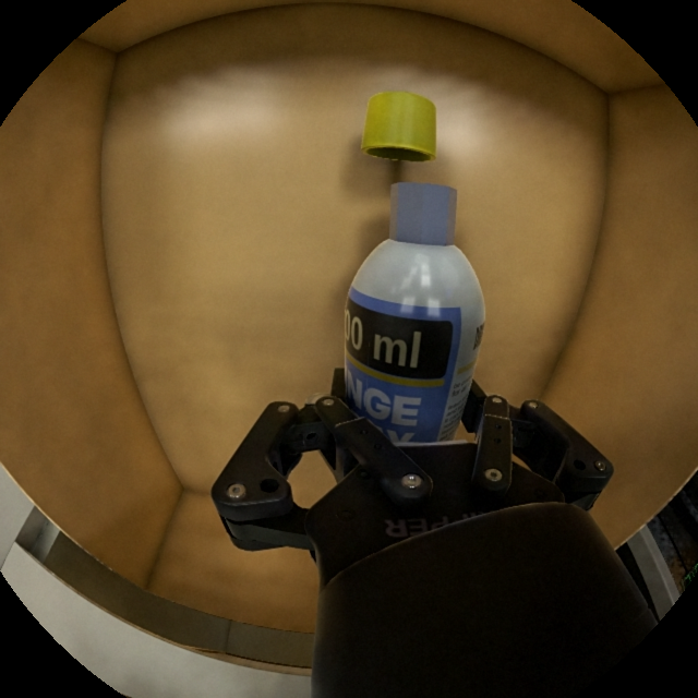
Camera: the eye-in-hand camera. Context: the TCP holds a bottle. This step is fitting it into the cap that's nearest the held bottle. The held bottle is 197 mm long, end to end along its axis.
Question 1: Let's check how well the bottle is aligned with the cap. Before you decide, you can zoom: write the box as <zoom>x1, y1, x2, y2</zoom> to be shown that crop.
<zoom>310, 70, 580, 340</zoom>
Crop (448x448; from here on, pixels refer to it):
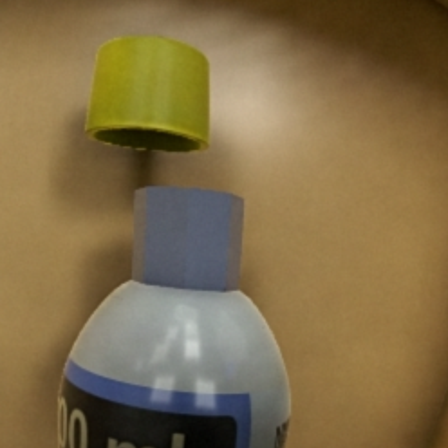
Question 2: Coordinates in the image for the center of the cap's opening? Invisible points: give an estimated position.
(146, 140)
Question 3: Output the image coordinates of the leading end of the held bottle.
(189, 193)
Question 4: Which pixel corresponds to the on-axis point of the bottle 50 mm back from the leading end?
(177, 376)
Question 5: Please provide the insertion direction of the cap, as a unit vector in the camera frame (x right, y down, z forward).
[0.07, -0.87, -0.48]
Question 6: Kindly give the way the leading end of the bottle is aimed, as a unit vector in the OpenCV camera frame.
[0.01, -0.89, -0.46]
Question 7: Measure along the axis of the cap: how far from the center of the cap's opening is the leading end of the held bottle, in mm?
15 mm
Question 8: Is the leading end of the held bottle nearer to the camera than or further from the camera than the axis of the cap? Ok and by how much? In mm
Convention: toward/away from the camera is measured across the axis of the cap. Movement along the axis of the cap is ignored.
Hard to tell from this view: somewhere between 17 mm nearer and 5 mm nearer. I'd look again from closer, or from another side.
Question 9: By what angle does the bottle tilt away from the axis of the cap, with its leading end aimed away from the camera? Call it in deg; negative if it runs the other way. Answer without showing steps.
+0.9
